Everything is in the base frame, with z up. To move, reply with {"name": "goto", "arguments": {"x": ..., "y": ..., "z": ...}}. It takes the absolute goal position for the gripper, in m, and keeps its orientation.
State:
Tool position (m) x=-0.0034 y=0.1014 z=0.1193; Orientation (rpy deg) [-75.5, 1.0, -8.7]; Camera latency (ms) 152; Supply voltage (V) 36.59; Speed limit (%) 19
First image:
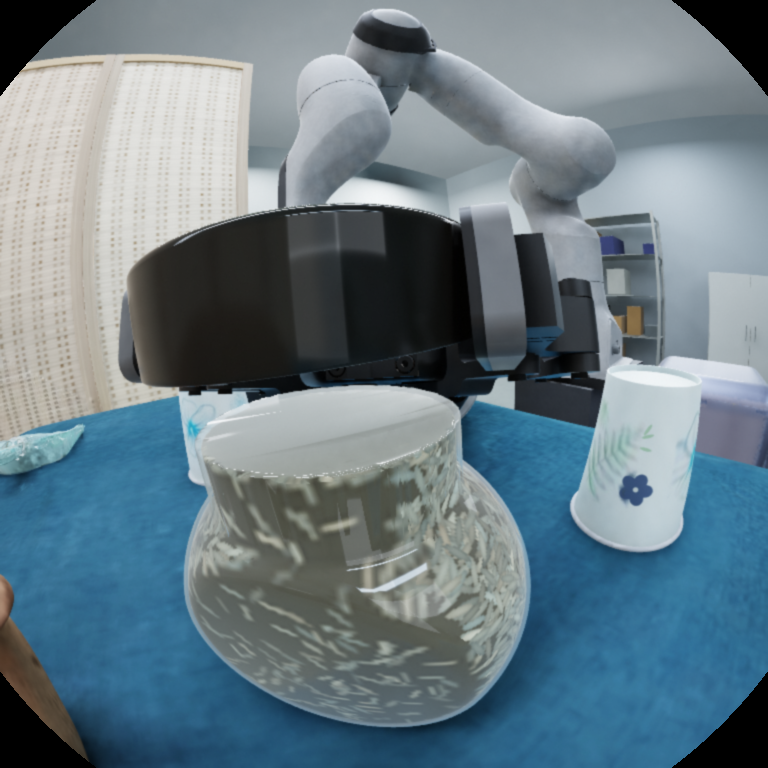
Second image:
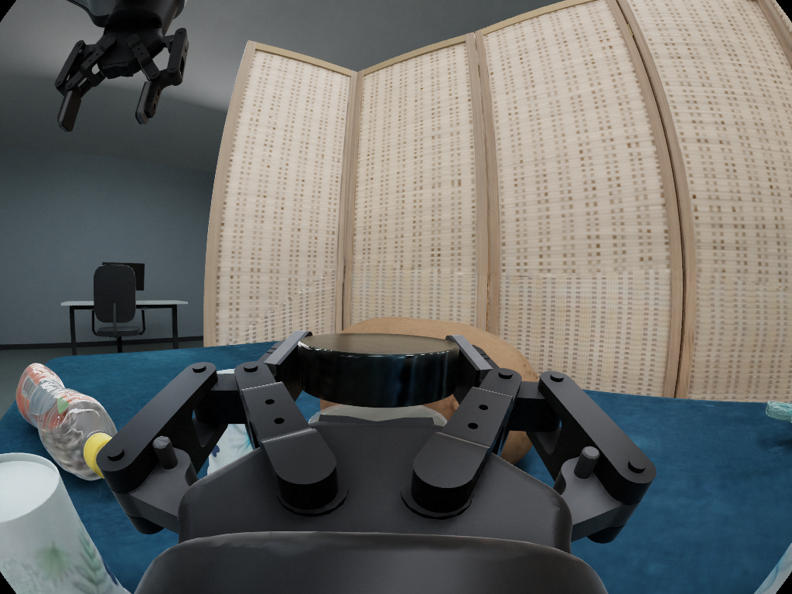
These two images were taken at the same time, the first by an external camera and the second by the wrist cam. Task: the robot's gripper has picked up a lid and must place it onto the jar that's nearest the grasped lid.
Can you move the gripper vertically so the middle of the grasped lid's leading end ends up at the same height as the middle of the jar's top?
{"name": "goto", "arguments": {"x": -0.0034, "y": 0.1014, "z": 0.1037}}
